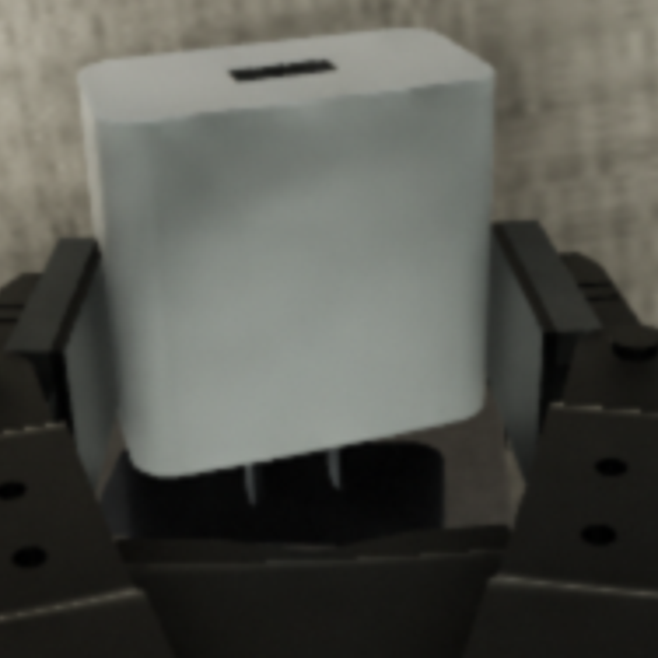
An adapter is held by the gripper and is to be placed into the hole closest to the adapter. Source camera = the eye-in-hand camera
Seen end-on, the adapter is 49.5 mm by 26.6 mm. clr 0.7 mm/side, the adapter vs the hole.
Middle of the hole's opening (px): (273, 489)
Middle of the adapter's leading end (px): (297, 493)
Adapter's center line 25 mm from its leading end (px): (291, 349)
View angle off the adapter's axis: 53 degrees
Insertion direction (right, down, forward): [0.04, 0.97, 0.23]
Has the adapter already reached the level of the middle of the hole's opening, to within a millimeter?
Yes
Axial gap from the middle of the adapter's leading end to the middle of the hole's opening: 0.6 mm
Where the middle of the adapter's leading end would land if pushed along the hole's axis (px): (297, 496)
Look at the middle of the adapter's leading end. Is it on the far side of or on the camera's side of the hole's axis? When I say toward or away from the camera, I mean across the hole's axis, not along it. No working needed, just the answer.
Camera's side
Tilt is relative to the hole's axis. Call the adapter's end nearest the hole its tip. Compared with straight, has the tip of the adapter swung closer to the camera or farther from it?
farther
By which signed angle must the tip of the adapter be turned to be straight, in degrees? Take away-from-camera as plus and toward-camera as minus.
-4°
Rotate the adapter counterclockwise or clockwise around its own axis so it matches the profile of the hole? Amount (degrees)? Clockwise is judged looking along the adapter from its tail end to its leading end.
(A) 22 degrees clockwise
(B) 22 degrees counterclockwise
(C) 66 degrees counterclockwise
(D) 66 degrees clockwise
A
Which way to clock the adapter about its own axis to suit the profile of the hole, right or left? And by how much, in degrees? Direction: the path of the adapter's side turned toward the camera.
22 degrees left
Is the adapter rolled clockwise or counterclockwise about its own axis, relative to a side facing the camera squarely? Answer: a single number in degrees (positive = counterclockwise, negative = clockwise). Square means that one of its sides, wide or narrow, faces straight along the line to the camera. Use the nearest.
+15
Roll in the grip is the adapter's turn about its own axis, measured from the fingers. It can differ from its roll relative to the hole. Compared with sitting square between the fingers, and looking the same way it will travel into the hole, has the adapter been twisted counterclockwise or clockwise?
counterclockwise
